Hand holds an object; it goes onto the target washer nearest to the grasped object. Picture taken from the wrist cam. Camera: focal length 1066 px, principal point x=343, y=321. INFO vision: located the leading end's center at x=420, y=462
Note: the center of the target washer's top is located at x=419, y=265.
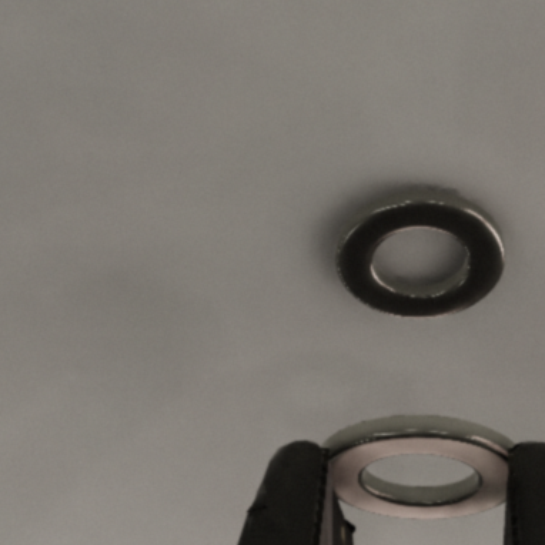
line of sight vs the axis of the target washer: 45.7°
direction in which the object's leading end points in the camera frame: [0.05, -0.84, 0.54]
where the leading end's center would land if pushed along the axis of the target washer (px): x=417, y=248
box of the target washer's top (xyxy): [334, 201, 506, 321]
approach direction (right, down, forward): [0.04, -0.75, 0.66]

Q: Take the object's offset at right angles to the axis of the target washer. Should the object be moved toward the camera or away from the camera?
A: away from the camera

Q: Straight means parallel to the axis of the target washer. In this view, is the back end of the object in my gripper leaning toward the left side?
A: Yes

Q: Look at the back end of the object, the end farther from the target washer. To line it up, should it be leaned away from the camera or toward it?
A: Toward it

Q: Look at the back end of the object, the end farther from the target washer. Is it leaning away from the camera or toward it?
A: Away
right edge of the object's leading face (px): x=524, y=464
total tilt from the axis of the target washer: 8.6°
